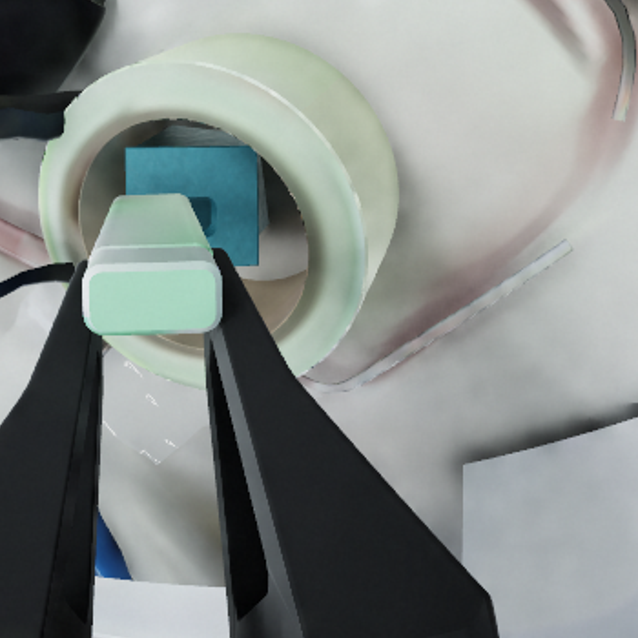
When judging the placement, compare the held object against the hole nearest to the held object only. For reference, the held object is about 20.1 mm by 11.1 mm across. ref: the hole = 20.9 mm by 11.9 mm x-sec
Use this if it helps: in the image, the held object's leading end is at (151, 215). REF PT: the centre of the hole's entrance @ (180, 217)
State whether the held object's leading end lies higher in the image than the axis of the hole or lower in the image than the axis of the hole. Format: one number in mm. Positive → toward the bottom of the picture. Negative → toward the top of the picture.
-2.3
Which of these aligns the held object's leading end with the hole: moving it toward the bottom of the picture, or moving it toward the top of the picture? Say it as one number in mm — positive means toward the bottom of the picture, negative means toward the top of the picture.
2.3
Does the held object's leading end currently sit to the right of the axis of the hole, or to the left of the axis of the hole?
left
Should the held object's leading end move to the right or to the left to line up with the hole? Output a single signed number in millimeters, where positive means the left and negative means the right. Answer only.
-8.4
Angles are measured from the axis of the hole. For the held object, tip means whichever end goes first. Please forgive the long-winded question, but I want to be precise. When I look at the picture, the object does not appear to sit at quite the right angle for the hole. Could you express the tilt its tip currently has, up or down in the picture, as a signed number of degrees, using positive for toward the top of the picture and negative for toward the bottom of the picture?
+4°
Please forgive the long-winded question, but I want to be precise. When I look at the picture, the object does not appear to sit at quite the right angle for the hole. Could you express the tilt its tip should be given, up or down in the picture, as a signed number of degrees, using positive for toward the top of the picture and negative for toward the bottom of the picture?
-4°
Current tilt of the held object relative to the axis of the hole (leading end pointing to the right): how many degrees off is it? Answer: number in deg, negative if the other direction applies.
-1
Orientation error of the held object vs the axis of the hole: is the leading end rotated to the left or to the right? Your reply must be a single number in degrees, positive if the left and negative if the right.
1
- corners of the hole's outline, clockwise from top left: (144, 197), (216, 196), (217, 237), (144, 238)
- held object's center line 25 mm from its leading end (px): (151, 230)
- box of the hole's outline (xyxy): [144, 196, 217, 238]
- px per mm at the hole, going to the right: 3.5
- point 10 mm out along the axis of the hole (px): (181, 220)
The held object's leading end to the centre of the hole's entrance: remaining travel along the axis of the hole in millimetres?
Hard to tell from nearly end-on: roughly 11 to 33 mm. A side view would settle it.
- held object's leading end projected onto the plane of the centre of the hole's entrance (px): (151, 210)
